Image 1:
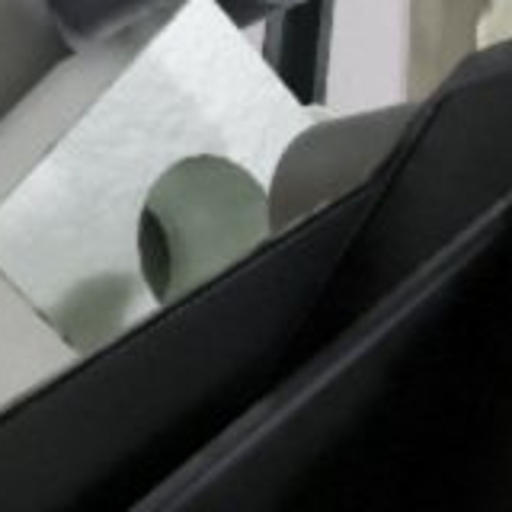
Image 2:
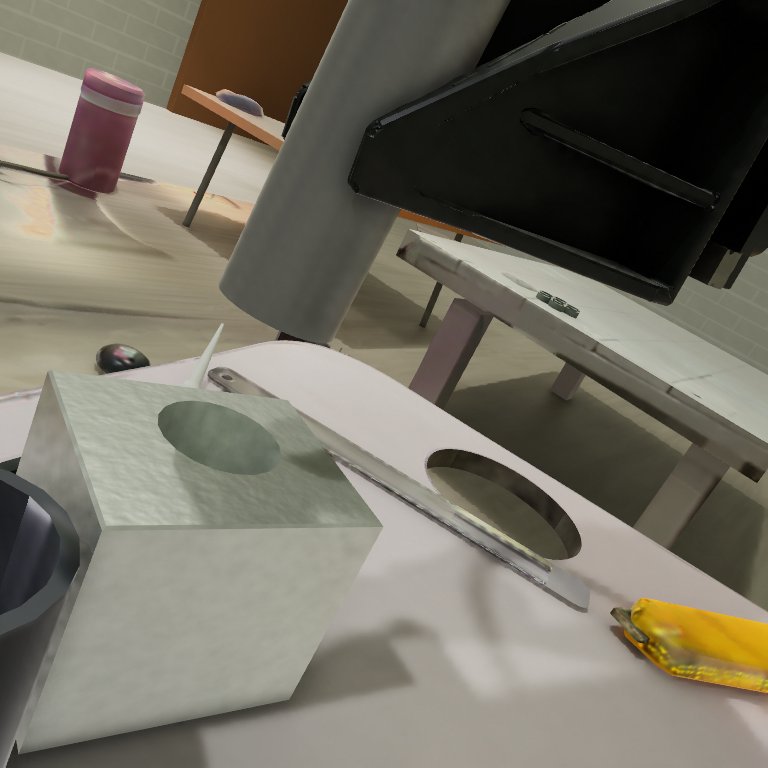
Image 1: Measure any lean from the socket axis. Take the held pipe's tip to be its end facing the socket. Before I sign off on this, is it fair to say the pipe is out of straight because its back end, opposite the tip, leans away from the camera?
No

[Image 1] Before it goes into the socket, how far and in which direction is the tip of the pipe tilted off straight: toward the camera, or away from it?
3° away from the camera

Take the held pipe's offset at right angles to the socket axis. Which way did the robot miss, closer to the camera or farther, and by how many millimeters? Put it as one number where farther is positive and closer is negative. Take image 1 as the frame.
-1 mm

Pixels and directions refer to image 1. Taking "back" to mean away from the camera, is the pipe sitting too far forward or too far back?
too far forward

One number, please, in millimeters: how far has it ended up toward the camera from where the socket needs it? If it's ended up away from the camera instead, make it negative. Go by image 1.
+1 mm

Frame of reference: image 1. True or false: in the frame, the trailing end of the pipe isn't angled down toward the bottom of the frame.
False
